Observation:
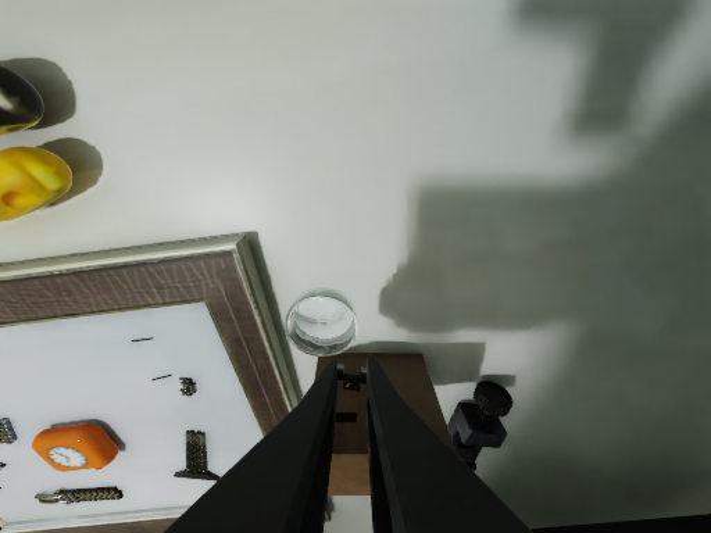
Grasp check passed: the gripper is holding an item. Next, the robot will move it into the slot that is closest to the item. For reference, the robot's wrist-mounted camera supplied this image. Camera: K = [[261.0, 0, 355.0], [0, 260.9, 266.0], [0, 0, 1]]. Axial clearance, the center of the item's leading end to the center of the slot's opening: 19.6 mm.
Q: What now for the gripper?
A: Roll the item 10° counterclockwise, as seen from its rear end. Shift the item 4.8 mm left and 1.7 mm away from the camera. Then guide it straight in.
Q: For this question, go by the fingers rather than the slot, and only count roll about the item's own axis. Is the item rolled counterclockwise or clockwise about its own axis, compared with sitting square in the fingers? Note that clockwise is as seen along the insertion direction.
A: Clockwise
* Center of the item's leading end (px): [351, 389]
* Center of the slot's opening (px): [340, 417]
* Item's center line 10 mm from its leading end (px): [351, 371]
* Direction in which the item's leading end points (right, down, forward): [-0.01, 0.92, 0.40]
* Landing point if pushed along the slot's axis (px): [351, 420]
